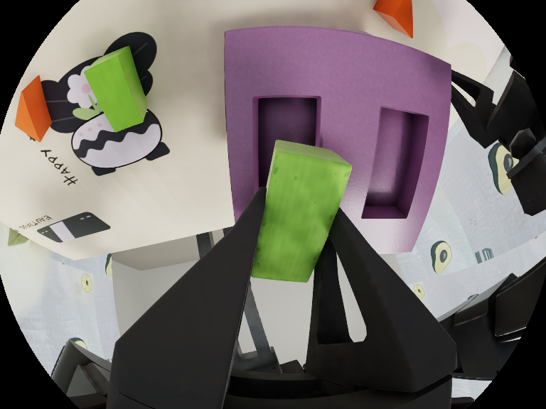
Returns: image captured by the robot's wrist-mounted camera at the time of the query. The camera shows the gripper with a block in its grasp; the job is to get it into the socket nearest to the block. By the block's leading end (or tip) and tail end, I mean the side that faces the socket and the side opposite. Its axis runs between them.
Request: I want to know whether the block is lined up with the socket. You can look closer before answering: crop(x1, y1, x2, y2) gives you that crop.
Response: crop(140, 50, 400, 310)
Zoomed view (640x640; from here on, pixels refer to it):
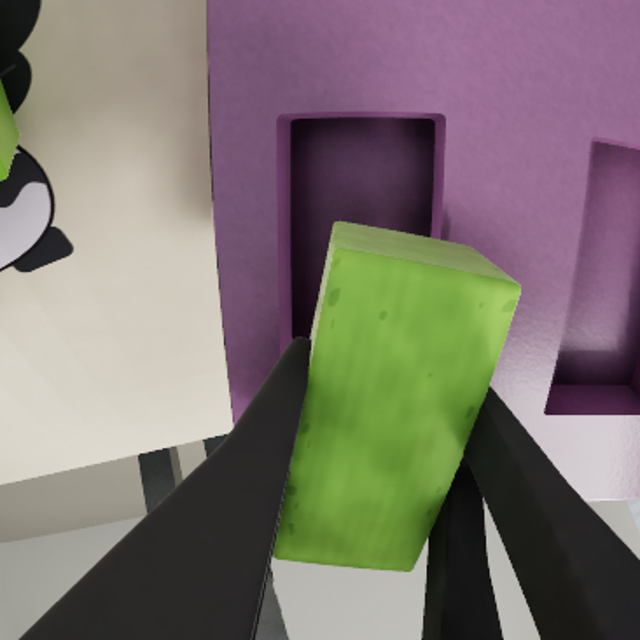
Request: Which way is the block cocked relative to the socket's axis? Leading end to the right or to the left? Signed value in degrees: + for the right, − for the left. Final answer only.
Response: -4
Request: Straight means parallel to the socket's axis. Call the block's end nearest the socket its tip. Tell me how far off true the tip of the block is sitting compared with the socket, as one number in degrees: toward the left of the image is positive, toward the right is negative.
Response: 4°
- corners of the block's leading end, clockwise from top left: [329, 215], [473, 246], [398, 490], [284, 474]
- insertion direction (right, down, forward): [0.09, -0.46, 0.88]
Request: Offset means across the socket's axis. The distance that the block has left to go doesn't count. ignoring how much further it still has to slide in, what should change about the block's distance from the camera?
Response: make it closer
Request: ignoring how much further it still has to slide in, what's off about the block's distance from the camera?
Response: it's too far
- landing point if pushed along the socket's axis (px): [370, 357]
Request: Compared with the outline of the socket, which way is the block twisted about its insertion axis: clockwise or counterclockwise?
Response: It's twisted clockwise.
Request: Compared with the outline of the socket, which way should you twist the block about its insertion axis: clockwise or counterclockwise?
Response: Twist it counterclockwise.
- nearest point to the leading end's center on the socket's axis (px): [355, 280]
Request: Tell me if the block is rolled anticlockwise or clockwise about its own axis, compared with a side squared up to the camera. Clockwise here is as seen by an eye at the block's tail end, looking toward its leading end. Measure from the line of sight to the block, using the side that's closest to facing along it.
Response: clockwise
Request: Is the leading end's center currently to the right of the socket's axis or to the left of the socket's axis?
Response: right
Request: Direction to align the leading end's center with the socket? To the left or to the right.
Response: left
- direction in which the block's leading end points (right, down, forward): [0.01, -0.46, 0.89]
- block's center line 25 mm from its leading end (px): [379, 439]
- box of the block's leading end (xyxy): [284, 215, 473, 490]
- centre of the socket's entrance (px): [356, 271]
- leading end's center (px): [369, 372]
